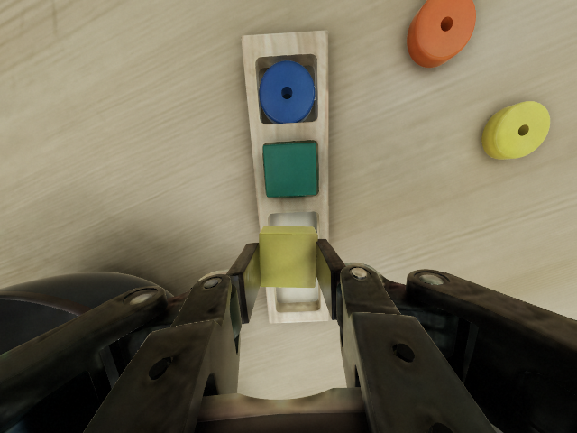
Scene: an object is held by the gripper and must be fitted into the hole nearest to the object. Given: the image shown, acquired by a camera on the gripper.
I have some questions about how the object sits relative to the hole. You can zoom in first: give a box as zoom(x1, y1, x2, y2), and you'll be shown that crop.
zoom(200, 180, 330, 310)
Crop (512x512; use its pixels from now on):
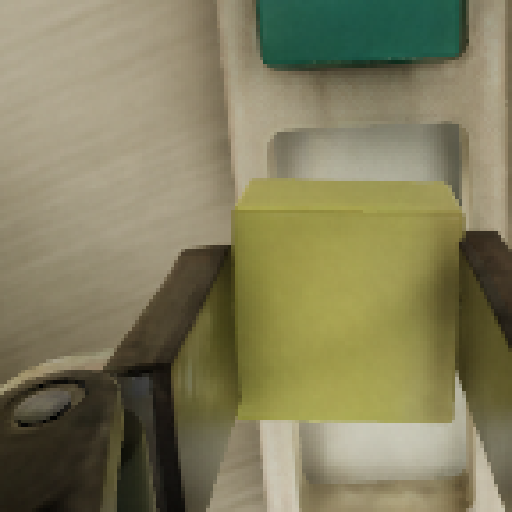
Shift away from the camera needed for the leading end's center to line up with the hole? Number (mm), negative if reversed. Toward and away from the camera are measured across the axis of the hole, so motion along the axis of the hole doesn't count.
0.3
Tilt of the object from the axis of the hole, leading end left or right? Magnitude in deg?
0 degrees
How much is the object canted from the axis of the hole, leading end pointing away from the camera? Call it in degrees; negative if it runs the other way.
2
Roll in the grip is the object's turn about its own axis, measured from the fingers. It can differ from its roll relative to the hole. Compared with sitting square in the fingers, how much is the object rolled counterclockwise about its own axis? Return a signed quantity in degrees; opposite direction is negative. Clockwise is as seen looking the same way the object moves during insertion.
-5
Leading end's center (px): x=346, y=274
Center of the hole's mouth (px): x=372, y=220
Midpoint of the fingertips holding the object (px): x=345, y=300
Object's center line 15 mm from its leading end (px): x=346, y=314
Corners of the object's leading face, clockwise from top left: x=248, y=176, x=448, y=180, x=439, y=366, x=249, y=362
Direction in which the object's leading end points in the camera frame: [0.00, -0.19, 0.98]
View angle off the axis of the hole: 20 degrees
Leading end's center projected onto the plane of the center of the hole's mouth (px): x=347, y=220
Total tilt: 2 degrees
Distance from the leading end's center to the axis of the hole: 5.0 mm
